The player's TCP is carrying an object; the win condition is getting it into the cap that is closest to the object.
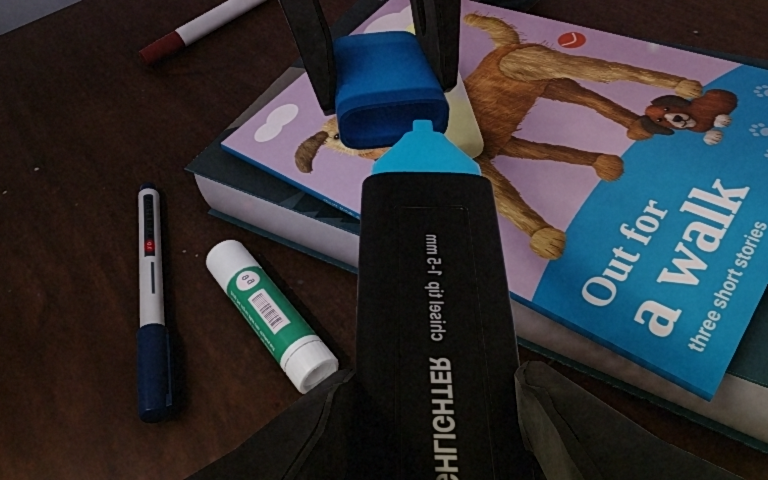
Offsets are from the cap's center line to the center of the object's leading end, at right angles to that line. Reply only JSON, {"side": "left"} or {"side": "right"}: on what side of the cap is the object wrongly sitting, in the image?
{"side": "right"}
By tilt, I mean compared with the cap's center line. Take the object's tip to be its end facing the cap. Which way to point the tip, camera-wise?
Toward the camera.
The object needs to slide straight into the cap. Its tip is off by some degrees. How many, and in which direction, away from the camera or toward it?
4 degrees, away from the camera.
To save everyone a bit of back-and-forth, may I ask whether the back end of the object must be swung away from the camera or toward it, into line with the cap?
Away
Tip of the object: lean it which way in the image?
Left
